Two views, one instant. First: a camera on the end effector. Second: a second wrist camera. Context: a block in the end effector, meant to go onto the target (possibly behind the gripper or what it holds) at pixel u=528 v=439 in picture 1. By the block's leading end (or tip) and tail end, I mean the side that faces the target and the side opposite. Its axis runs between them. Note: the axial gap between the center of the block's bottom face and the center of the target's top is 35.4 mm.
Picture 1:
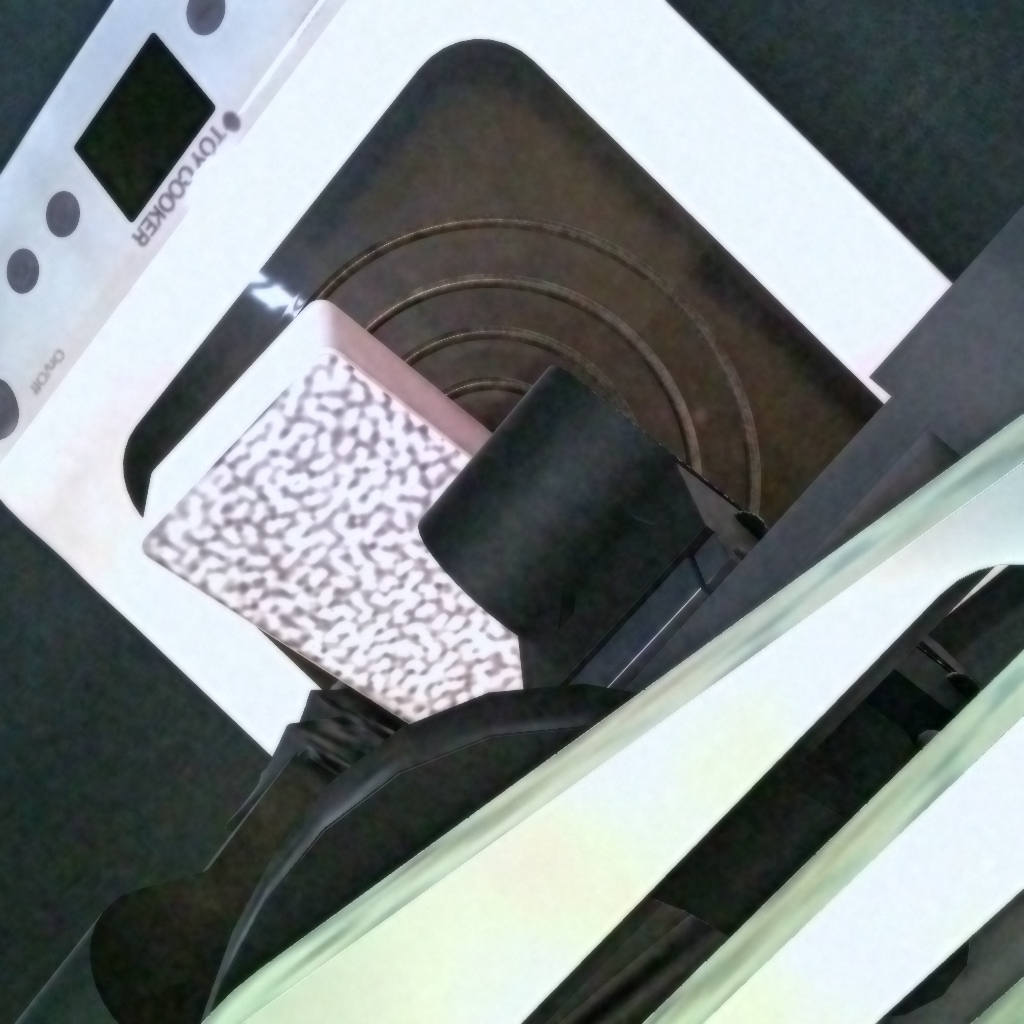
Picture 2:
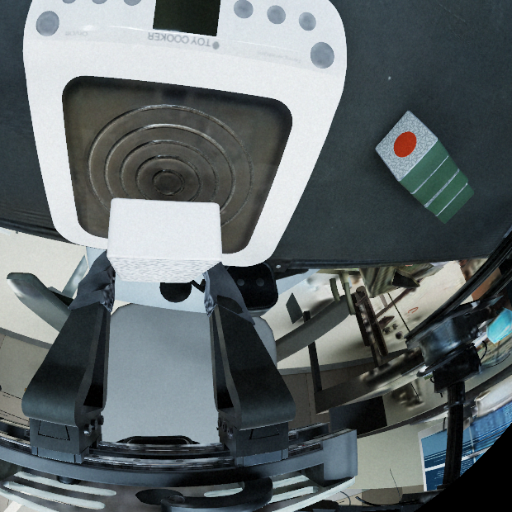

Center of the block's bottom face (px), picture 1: [419, 525]
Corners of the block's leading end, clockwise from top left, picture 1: [314, 285], [661, 568], [504, 719], [145, 477]
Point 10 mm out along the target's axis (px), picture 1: [515, 452]
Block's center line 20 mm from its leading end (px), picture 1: [434, 593]
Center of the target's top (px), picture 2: [186, 184]
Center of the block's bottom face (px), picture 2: [159, 227]
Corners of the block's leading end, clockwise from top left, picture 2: [111, 194], [220, 199], [188, 246], [121, 243]
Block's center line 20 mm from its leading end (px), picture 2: [159, 271]
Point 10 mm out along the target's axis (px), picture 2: [185, 197]
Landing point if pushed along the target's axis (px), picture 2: [167, 178]
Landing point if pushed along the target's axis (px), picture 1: [478, 468]

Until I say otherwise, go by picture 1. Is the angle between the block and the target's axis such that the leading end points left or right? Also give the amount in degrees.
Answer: Left, 23 degrees

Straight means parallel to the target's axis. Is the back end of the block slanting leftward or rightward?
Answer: It slants rightward.

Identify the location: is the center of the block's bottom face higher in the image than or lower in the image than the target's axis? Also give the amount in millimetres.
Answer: Lower, 6 mm

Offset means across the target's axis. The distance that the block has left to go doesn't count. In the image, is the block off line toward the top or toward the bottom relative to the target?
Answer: Toward the bottom

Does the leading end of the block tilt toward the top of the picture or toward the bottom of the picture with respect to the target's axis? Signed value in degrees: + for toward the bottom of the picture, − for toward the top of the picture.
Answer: -11

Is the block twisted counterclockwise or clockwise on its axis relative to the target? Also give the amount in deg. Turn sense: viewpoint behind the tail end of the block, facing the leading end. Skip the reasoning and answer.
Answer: Clockwise, 2 degrees

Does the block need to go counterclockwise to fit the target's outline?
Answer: Yes

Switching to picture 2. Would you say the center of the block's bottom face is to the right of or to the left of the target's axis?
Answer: Left

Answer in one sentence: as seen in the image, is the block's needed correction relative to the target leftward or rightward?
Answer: Its needed correction is rightward.

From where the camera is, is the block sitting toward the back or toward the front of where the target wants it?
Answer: front
